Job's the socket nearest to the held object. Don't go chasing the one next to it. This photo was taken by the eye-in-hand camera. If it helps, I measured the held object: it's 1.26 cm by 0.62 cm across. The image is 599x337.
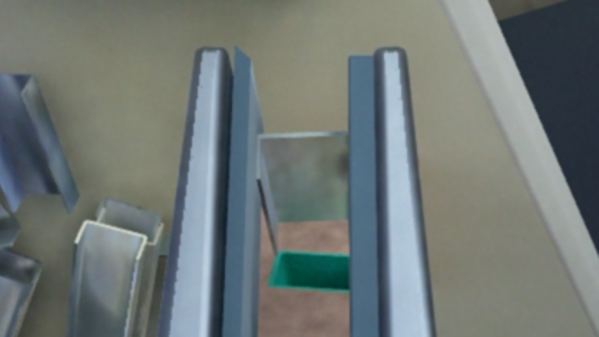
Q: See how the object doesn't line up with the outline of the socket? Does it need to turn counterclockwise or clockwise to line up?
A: clockwise
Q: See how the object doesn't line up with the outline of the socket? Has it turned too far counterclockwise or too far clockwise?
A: counterclockwise
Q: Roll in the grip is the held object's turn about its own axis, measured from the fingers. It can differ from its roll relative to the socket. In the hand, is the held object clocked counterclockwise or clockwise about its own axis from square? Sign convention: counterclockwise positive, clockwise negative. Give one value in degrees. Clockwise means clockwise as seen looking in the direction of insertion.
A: 2
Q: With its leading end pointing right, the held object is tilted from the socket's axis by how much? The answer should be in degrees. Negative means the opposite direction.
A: 0
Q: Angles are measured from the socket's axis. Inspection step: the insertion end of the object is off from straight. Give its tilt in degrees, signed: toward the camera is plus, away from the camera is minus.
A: -26°
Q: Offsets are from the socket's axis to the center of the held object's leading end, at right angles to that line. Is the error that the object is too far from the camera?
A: No
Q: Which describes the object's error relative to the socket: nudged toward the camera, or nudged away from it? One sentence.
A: It's nudged toward the camera.
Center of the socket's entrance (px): (316, 271)
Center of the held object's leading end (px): (313, 235)
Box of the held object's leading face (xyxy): [273, 216, 353, 256]
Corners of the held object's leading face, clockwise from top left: (273, 219), (351, 216), (353, 252), (274, 256)
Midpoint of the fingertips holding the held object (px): (304, 92)
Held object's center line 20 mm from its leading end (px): (308, 194)
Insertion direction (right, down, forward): [0.05, 0.75, 0.66]
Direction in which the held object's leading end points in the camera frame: [-0.02, 0.38, 0.93]
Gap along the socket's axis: 11.7 mm
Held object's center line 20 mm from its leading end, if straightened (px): (301, 142)
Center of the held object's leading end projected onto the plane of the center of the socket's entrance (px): (319, 283)
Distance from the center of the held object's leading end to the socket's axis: 2.9 mm
